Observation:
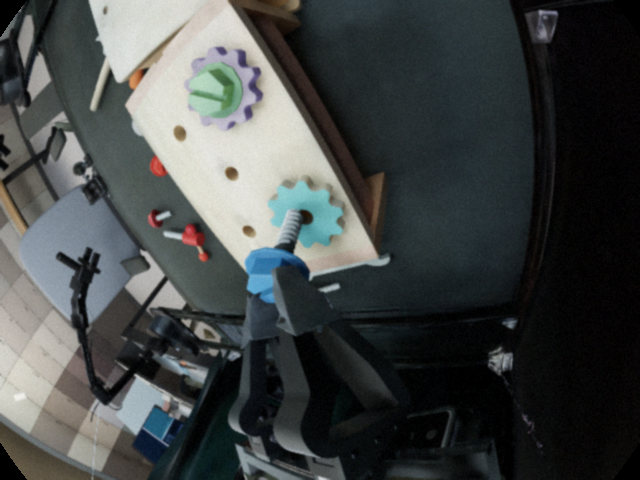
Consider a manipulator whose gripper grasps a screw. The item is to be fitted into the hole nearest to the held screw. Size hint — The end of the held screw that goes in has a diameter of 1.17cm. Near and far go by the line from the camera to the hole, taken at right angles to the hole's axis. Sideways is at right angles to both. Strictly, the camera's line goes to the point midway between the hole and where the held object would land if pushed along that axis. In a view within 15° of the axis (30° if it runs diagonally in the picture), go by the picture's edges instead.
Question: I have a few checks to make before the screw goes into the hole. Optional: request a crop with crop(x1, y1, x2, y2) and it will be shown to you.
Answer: crop(250, 190, 350, 290)
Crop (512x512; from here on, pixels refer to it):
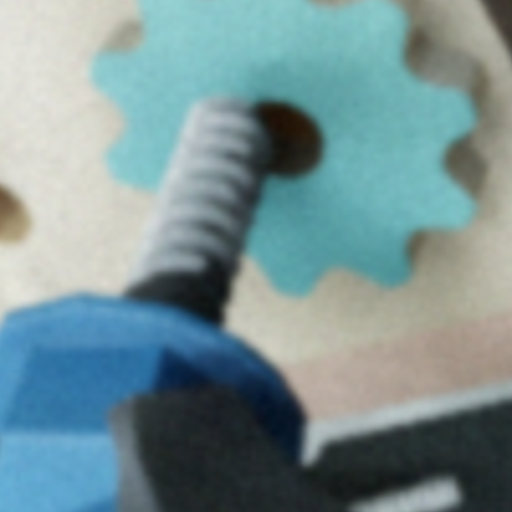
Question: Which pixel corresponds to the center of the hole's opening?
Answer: (279, 140)
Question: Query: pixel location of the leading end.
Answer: (228, 126)
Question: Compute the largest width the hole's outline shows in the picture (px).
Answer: 93 px
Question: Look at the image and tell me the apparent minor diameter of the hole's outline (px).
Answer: 72 px
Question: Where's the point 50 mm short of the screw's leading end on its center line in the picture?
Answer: (123, 444)
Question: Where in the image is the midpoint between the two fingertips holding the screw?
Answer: (124, 451)
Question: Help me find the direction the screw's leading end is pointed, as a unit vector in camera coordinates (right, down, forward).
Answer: [0.14, -0.70, 0.70]
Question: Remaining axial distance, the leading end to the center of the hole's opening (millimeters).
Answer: 4.3 mm
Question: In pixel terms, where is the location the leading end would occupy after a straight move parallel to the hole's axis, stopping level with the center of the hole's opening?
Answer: (239, 107)
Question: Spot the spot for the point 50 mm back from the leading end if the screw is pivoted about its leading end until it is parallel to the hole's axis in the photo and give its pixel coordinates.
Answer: (63, 410)
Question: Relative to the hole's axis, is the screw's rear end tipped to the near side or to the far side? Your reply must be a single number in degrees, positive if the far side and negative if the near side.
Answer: +1
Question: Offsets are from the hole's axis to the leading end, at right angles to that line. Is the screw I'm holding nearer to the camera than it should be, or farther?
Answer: It's nearer than it should be.
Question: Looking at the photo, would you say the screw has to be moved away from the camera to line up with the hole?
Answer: Yes
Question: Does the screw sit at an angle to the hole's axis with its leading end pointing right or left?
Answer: left
